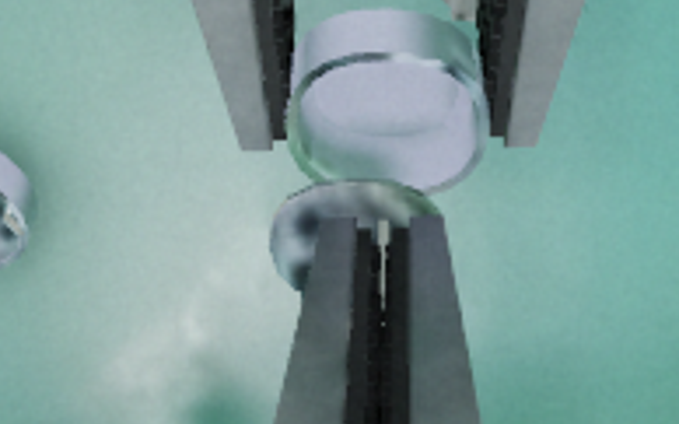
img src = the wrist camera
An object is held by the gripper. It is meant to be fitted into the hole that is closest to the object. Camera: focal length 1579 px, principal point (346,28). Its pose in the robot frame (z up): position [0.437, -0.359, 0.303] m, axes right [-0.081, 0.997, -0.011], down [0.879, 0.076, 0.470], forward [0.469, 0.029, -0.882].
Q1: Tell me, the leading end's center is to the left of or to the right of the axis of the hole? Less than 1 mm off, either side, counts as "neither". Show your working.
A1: Leading end at (358,239), hole at (388,126)
Gap along the axis ≈ 3.2 mm
Pushed straight in, it lands at (358,225)
Its miss has a component of 30.5 px to the left
Scale that way ≈ 7.43 px/mm
Offset = 30.5 / 7.43 = 4.1 mm
Final answer: left
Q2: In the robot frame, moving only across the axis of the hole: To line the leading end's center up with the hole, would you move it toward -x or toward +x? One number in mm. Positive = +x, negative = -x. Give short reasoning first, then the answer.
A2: Move to the right ≈ 4.1 mm, along [-0.09, 1.00, 0.00]
Move further from the camera ≈ -15.8 mm, along [1.00, 0.09, 0.00]
x: 4.1 × -0.09 + -15.8 × 1.0 = -16.2 mm
Final answer: -16.2
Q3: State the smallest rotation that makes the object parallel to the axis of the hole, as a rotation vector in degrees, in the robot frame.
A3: [-1, 0, 0]
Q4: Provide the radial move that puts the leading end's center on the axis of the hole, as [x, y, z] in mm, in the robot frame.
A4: [-16.1, 2.6, 0.0]
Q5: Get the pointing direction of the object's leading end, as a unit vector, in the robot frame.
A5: [0.00, 0.02, -1.00]
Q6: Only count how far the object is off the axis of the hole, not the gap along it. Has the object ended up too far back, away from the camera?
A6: Yes
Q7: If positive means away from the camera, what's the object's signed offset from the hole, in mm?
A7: +15.8 mm
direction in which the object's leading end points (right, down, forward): [0.03, -0.47, 0.88]
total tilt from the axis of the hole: 1°
